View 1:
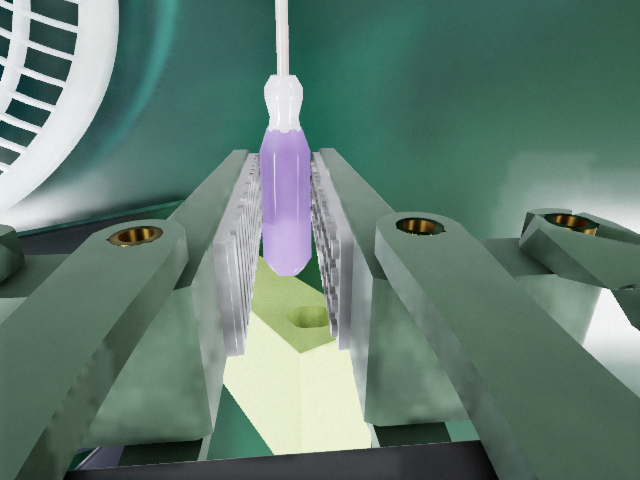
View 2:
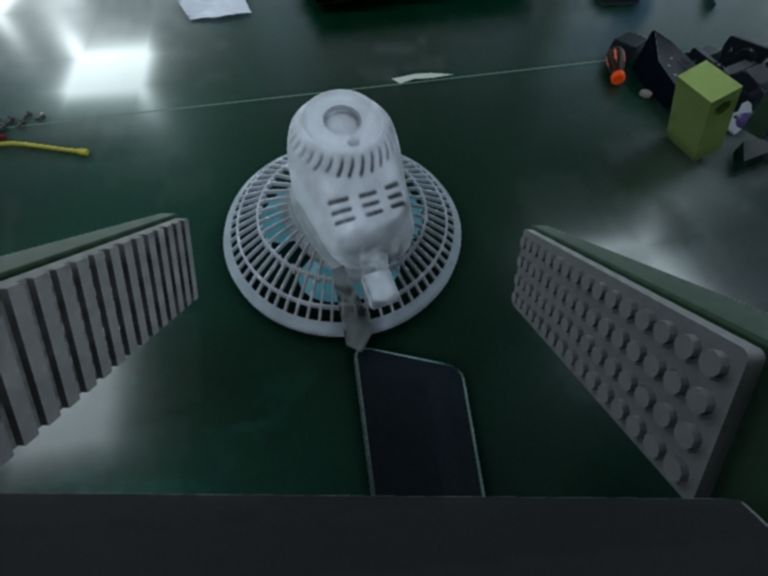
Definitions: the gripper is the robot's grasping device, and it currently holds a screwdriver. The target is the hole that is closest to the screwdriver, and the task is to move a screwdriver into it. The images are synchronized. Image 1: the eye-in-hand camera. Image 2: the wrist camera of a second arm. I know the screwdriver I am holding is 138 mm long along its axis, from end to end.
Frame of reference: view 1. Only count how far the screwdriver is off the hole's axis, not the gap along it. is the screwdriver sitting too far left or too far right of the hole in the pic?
too far left
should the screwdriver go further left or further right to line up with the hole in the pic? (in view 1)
further right
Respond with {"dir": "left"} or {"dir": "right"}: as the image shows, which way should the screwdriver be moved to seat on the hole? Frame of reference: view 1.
{"dir": "right"}
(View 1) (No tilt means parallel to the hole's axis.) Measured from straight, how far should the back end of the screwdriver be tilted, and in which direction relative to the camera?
9°, away from the camera
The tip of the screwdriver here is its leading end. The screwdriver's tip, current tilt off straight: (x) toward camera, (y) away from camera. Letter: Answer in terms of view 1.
y
